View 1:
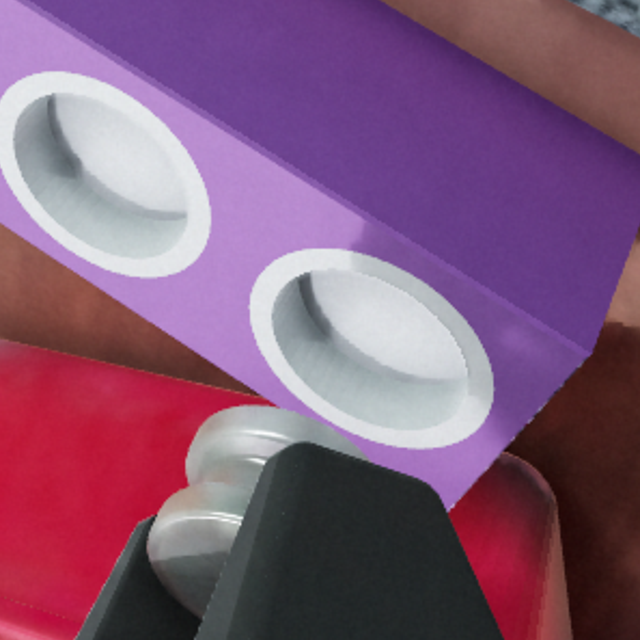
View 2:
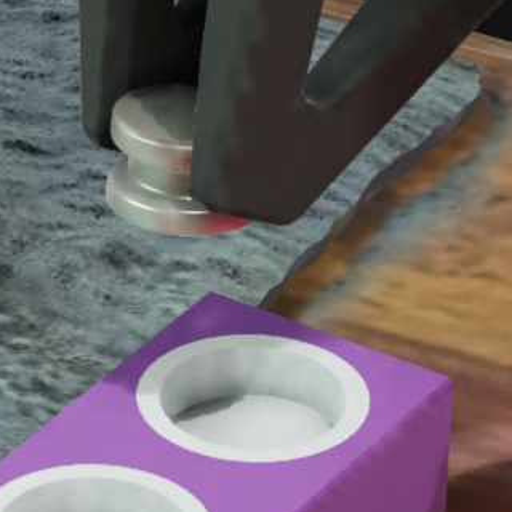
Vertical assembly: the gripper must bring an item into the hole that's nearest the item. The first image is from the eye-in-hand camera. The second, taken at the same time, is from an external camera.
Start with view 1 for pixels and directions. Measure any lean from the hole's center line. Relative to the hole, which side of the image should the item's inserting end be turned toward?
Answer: Right

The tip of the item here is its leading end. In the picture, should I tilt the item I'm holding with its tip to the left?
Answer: No

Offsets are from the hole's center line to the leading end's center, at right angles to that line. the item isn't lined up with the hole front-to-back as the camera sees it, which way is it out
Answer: forward, toward the camera

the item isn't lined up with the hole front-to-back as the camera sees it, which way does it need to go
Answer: back, away from the camera
